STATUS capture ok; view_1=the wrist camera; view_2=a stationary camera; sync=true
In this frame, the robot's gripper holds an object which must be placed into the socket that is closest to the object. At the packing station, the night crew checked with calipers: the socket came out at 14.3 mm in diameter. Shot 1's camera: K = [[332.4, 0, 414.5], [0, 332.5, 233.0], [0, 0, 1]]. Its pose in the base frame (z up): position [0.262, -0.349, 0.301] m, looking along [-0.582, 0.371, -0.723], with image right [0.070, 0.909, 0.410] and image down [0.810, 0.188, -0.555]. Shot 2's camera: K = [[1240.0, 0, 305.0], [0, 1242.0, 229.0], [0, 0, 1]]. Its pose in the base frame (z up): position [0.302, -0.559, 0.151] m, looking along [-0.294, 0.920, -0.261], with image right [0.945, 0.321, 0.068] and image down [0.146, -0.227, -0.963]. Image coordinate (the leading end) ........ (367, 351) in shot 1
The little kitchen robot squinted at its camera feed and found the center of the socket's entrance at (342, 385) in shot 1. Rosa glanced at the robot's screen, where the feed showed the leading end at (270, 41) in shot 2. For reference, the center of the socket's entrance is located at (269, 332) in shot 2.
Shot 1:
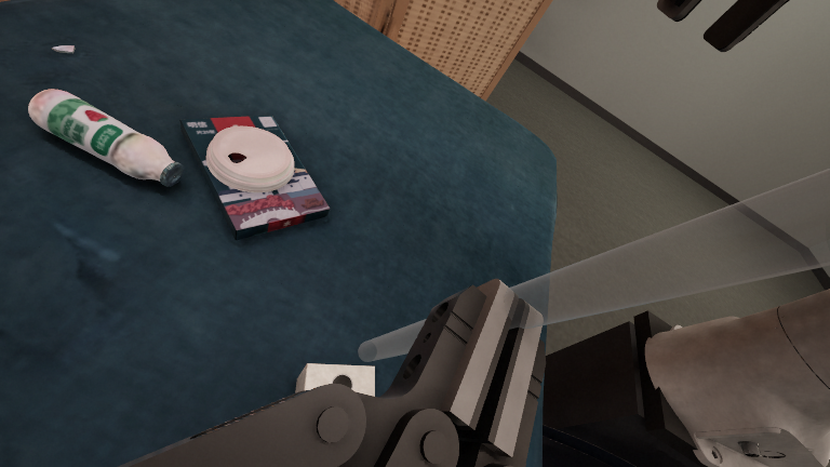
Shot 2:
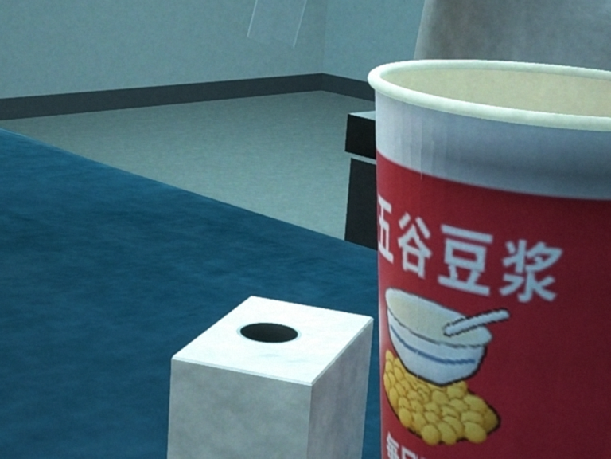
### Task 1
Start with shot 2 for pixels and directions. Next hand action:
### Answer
Swing the object's tail end 11 degrees left and 3 degrees farther from the camera, pivoting on its leading end. Shift the object 3.9 mm right and 2.7 mm farther from the camera. Then slide it straight in.
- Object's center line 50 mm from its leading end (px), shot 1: (404, 340)
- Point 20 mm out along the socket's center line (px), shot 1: (349, 378)
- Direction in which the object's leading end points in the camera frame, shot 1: [-0.44, 0.38, 0.81]
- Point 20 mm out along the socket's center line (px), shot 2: (274, 254)
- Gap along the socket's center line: 71.3 mm
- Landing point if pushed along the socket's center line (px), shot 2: (252, 335)
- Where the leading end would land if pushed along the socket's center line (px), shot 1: (337, 381)
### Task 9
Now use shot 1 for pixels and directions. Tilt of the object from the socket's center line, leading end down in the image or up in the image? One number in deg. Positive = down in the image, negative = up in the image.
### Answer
-11
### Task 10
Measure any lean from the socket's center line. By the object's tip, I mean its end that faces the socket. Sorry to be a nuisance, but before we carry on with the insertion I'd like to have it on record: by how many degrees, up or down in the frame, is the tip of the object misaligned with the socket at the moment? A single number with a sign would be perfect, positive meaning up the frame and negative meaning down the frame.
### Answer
+11°
